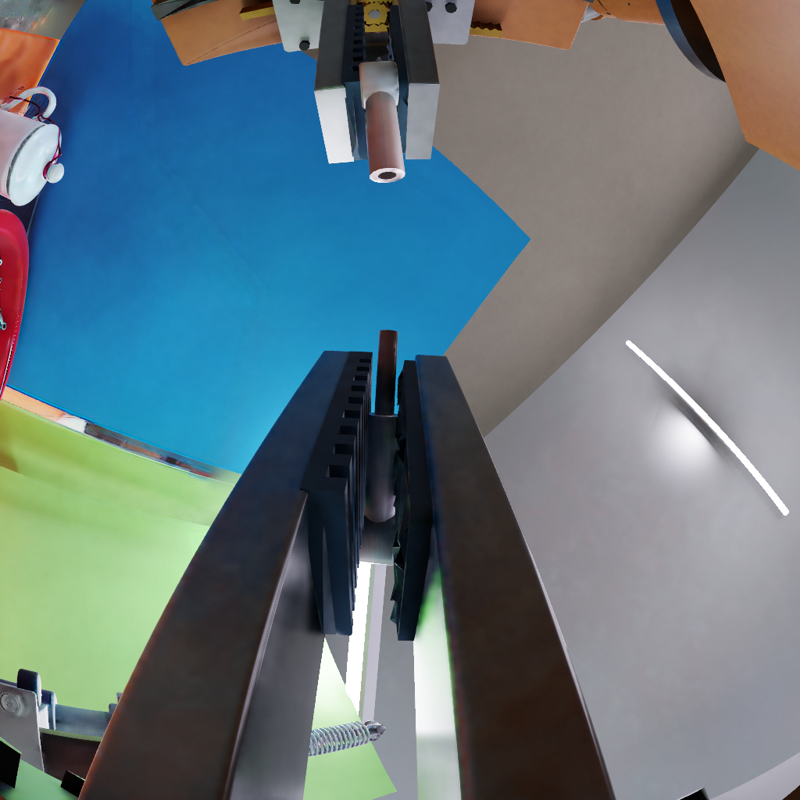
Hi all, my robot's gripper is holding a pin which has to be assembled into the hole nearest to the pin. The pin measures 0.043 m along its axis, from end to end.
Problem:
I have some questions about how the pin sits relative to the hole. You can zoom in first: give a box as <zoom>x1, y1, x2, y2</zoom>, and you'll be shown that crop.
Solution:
<zoom>200, 150, 600, 550</zoom>
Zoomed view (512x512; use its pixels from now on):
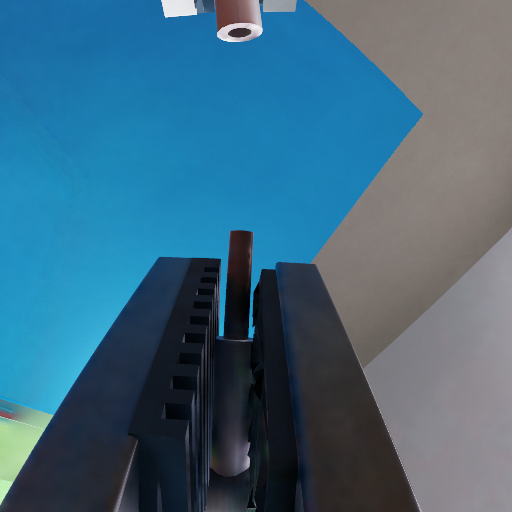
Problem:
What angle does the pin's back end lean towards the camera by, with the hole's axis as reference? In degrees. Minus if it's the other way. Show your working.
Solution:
Leading end at (241, 229)
30 mm back along its center line: (230, 445)
If it were straight, that would be at (251, 444)
The difference has a component of 0.9 px towards the camera
At about 2.29 px/mm, that's 0.9 / 2.29 = 0.4 mm
Its back end leans asin(0.4 / 30) = 1° that way, so its leading end points away from the camera
=> 1
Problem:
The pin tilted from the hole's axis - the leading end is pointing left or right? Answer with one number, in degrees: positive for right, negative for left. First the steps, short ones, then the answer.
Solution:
Leading end at (241, 229)
30 mm back along its center line: (230, 445)
If it were straight, that would be at (251, 444)
The difference has a component of 21.3 px left
At about 7.07 px/mm, that's 21.3 / 7.07 = 3.0 mm
Its back end leans asin(3.0 / 30) = 6° that way, so its leading end points right
=> 6
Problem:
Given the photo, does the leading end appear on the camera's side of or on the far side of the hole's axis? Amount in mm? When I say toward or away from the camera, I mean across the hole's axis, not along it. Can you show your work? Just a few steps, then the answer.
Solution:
Leading end at (241, 229), hole at (239, 32)
Gap along the axis ≈ 28.6 mm
Pushed straight in, it lands at (233, 38)
Its miss has a component of 6.6 px away from the camera
Scale that way ≈ 3.1 px/mm
Offset = 6.6 / 3.1 = 2.1 mm
=> far side, 2.1 mm
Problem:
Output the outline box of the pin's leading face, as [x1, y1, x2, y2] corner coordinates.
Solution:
[229, 228, 253, 231]
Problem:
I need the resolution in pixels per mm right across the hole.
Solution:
7.1
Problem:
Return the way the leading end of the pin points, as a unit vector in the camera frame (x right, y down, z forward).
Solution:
[0.06, -1.00, -0.07]
